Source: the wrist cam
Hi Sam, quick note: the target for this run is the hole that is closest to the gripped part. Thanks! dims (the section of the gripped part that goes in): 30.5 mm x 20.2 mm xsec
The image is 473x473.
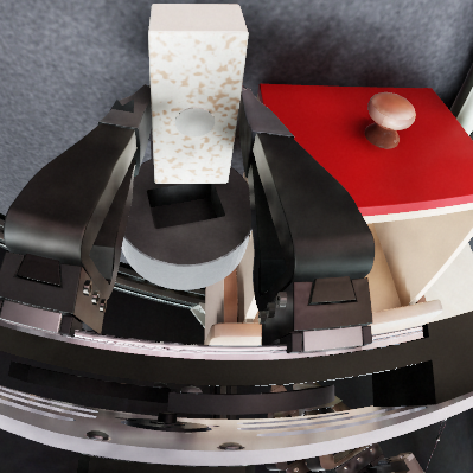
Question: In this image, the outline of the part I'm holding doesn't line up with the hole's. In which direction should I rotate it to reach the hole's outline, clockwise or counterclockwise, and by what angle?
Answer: Counterclockwise, 12°.
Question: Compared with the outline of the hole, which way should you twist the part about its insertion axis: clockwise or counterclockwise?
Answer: Twist it counterclockwise.
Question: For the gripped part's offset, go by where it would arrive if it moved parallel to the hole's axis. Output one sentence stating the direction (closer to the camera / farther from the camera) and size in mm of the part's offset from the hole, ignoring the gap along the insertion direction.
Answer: The part is 2.8 mm farther from the camera.
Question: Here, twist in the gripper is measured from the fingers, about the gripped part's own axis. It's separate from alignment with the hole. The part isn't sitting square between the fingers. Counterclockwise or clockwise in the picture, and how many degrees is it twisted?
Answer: Counterclockwise, 5°
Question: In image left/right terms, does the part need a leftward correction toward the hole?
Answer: Yes
